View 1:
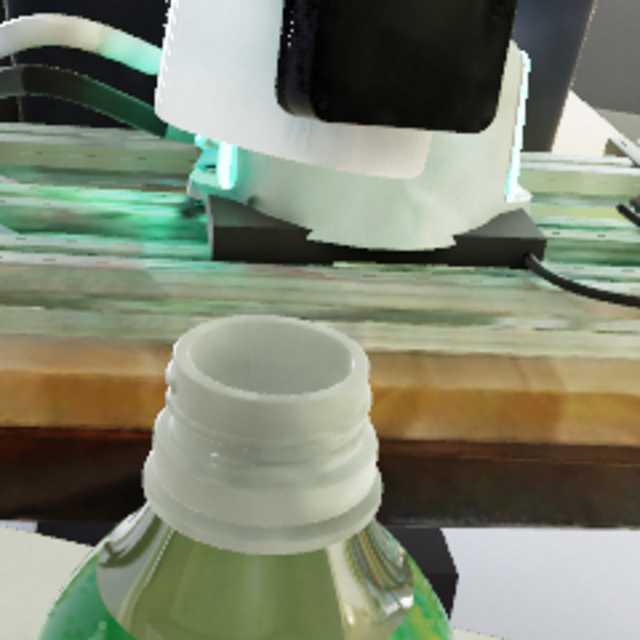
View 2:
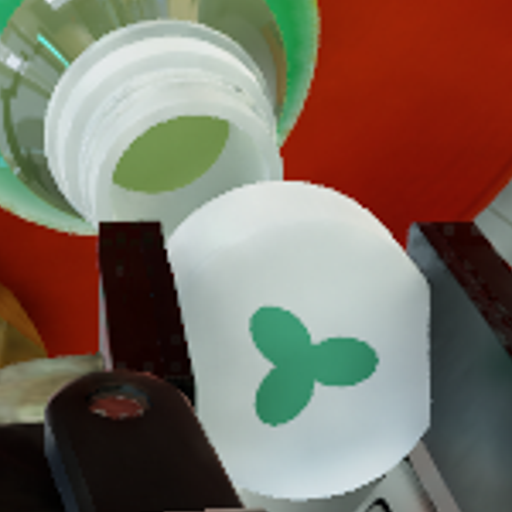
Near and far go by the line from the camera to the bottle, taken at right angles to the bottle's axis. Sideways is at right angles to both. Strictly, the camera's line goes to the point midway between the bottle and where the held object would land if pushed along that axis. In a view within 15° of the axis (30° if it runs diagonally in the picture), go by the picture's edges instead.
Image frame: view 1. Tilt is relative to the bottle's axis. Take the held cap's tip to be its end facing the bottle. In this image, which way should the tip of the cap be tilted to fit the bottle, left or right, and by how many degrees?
Right, 8 degrees

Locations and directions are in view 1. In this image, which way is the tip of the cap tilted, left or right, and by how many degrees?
Left, 8 degrees

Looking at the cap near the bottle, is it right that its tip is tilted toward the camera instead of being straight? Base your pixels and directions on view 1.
Yes

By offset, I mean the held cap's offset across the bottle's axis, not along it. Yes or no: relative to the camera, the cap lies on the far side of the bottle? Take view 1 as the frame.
No
